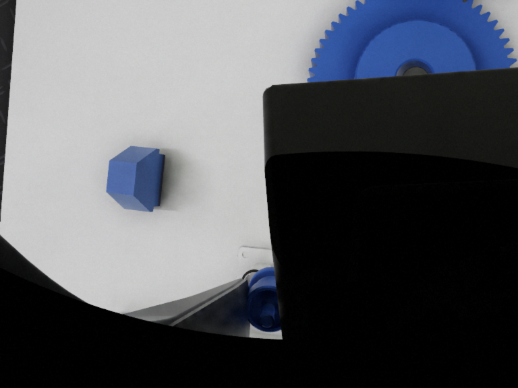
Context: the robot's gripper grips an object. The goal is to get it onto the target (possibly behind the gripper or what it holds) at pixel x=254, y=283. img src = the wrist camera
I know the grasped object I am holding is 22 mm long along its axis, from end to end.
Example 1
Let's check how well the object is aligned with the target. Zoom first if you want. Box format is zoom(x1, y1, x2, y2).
zoom(200, 230, 320, 350)
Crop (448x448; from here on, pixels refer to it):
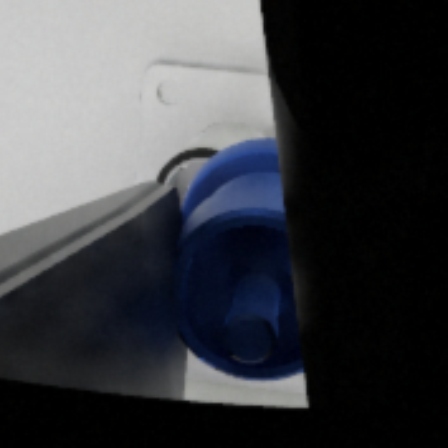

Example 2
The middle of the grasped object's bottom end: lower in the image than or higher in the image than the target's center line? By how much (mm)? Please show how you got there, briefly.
Leading end at (271, 221), target at (202, 199)
Gap along the axis ≈ 1.2 mm
Pushed straight on, it lands at (273, 218)
Its miss has a component of 16.6 px toward the bottom of the picture
Scale that way ≈ 12.12 px/mm
Offset = 16.6 / 12.12 = 1.4 mm
Final answer: Lower, 1.4 mm

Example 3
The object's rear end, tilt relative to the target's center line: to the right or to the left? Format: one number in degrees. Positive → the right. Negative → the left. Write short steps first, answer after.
Leading end at (271, 221)
20 mm back along its center line: (252, 325)
If it were straight, that would be at (232, 280)
The difference has a component of 18.8 px to the right
At about 14.26 px/mm, that's 18.8 / 14.26 = 1.3 mm
Its rear end leans asin(1.3 / 20) = 4° that way, so its leading end points to the left
Final answer: +4

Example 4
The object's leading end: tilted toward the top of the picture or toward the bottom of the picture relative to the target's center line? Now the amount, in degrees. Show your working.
Leading end at (271, 221)
20 mm back along its center line: (252, 325)
If it were straight, that would be at (232, 280)
The difference has a component of 44.9 px toward the bottom of the picture
At about 14.22 px/mm, that's 44.9 / 14.22 = 3.2 mm
Its rear end leans asin(3.2 / 20) = 9° that way, so its leading end points toward the top of the picture
Final answer: Up, 9°

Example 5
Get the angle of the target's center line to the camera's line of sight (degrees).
15°
